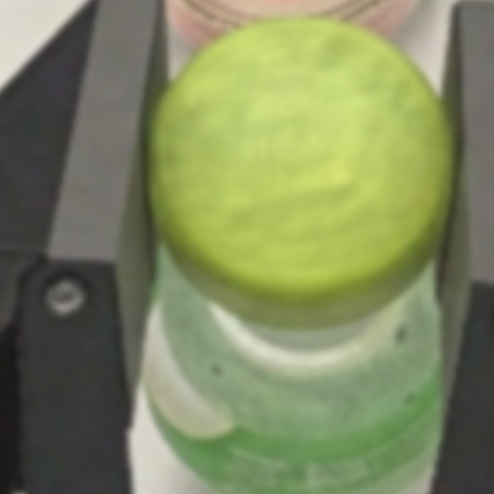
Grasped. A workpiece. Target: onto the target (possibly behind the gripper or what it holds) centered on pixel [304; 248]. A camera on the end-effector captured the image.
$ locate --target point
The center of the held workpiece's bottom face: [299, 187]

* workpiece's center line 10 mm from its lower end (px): [298, 152]
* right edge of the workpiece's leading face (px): [450, 183]
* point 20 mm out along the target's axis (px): [302, 214]

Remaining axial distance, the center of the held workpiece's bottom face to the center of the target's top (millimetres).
Can't tell exactly from nearly end-on: roughly 45 to 68 mm. A look from the side would settle it.
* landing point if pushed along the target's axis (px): [307, 291]

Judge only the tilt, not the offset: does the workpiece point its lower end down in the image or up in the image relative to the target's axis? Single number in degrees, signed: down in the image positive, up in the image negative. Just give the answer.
5

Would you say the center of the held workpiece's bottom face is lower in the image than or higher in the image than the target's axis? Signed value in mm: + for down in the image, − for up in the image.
6.0

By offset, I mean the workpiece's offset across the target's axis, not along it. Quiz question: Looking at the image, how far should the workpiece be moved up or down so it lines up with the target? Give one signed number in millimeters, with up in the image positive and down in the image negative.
+6.0 mm
